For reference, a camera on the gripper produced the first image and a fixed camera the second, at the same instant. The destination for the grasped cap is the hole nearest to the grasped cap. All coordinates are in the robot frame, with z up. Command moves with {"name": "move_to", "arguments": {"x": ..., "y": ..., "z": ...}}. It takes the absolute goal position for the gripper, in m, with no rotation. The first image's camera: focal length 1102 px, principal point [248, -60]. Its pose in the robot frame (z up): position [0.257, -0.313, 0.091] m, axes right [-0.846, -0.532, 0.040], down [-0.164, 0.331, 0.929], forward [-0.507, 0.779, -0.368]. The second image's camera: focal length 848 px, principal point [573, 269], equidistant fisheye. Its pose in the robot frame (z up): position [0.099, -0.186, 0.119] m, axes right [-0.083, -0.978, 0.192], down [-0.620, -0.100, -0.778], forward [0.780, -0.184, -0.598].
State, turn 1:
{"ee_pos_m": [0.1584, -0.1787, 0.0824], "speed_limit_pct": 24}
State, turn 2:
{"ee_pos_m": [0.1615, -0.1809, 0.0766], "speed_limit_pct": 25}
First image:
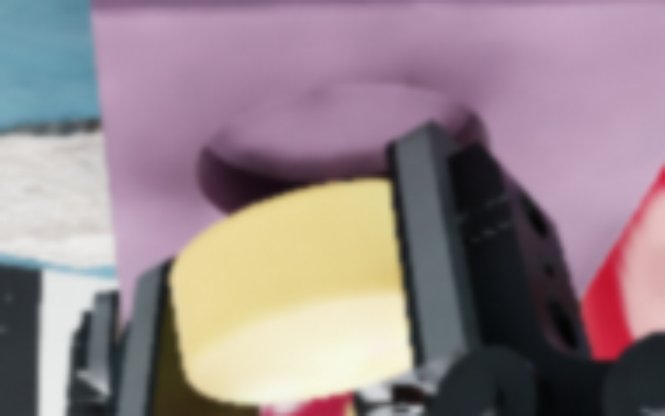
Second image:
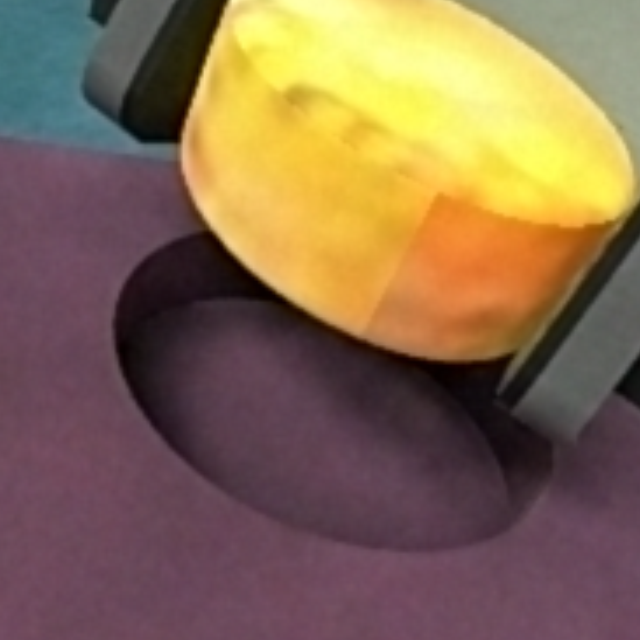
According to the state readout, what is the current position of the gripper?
[0.1615, -0.1809, 0.0766]

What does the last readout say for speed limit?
25%

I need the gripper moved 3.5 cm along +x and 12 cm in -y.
{"name": "move_to", "arguments": {"x": 0.1965, "y": -0.3009, "z": 0.0766}}

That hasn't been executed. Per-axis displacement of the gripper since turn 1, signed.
[0.0031, -0.0022, -0.0058]
